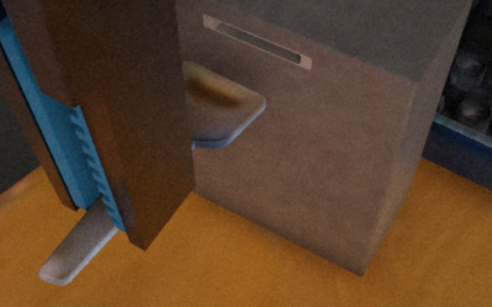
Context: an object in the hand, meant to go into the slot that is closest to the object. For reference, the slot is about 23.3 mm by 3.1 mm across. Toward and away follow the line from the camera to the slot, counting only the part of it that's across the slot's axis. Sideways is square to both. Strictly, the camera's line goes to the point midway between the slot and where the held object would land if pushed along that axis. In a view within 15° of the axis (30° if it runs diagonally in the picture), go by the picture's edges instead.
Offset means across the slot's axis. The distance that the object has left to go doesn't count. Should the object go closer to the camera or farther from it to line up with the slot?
Closer
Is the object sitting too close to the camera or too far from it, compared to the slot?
Too far
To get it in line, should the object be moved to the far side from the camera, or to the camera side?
To the camera side, 1.5 mm.
